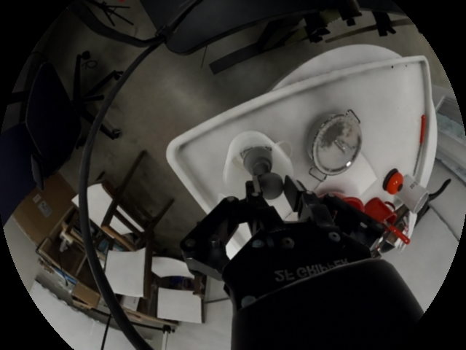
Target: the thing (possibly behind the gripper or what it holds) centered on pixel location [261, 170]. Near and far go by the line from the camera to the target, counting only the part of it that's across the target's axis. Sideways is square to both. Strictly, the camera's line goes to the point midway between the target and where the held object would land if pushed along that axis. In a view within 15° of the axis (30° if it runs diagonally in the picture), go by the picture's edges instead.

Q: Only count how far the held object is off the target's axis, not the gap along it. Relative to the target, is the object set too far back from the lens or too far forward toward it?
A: Too far back from the lens, 6.1 mm.
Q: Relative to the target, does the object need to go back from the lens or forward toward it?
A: Forward toward the lens, 6.1 mm.
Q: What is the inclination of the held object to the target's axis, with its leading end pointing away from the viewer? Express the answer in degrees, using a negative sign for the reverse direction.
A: 8
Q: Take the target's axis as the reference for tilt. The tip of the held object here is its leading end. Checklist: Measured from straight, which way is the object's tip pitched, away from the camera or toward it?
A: The tip is pitched 8° away from the camera.
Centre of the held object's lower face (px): [269, 185]
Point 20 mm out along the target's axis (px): [264, 179]
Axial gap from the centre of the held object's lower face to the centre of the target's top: 25.2 mm
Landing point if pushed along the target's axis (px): [265, 173]
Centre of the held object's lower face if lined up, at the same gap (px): [265, 182]
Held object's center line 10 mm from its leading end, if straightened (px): [272, 190]
